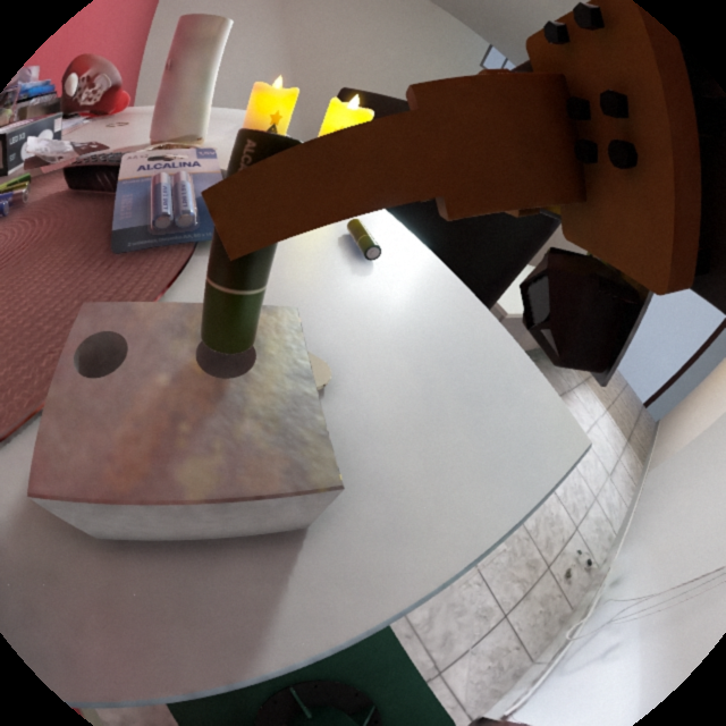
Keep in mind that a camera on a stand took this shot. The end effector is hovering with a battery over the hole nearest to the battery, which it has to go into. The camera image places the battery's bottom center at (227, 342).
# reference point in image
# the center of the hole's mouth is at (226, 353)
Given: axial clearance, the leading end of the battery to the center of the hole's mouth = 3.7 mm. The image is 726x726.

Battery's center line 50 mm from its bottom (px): (274, 134)
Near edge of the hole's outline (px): (225, 378)
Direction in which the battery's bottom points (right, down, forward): [-0.35, 0.76, 0.55]
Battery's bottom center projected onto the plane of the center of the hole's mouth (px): (226, 352)

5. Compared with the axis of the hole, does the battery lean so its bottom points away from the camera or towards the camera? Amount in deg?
Towards, 9°

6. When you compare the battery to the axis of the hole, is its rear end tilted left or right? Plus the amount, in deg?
Right, 4°

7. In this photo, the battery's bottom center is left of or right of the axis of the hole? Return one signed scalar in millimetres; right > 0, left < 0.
0.2

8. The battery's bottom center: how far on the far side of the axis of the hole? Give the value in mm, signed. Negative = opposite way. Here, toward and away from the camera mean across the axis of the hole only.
0.6

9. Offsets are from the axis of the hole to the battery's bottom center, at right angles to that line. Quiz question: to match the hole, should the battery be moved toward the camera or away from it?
Toward it
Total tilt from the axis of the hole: 9°
